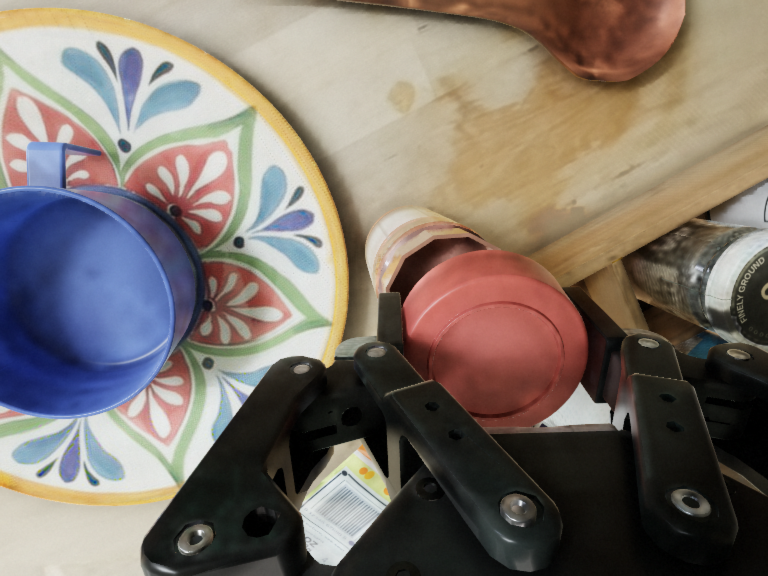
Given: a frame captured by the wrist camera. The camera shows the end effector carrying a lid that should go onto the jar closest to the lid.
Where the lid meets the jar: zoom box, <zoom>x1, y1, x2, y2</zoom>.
<zoom>330, 130, 640, 440</zoom>
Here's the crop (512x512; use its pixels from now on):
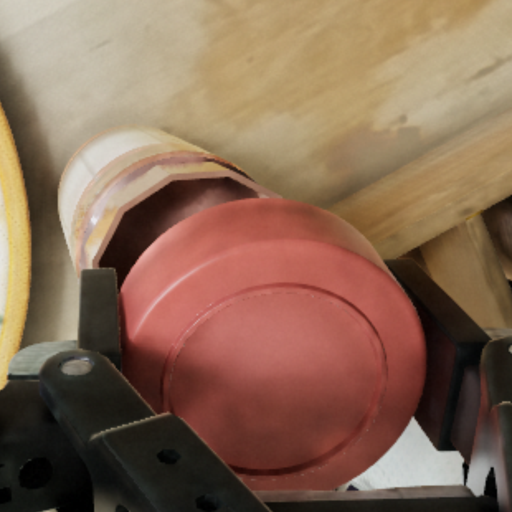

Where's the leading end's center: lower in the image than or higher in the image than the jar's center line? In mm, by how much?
5.7 mm lower

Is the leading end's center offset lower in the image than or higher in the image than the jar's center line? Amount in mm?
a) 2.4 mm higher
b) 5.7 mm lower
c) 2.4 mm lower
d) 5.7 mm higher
b

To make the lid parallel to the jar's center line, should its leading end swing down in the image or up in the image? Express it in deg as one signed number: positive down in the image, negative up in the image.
10

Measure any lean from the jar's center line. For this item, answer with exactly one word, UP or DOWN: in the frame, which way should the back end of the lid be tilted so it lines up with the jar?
UP
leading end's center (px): (252, 332)
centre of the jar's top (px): (203, 281)
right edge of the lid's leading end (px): (393, 333)
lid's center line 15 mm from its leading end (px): (268, 371)
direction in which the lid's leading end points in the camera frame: [0.00, -0.39, 0.92]
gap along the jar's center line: 18.3 mm
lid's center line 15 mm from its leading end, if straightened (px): (277, 358)
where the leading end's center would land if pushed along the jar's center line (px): (227, 305)
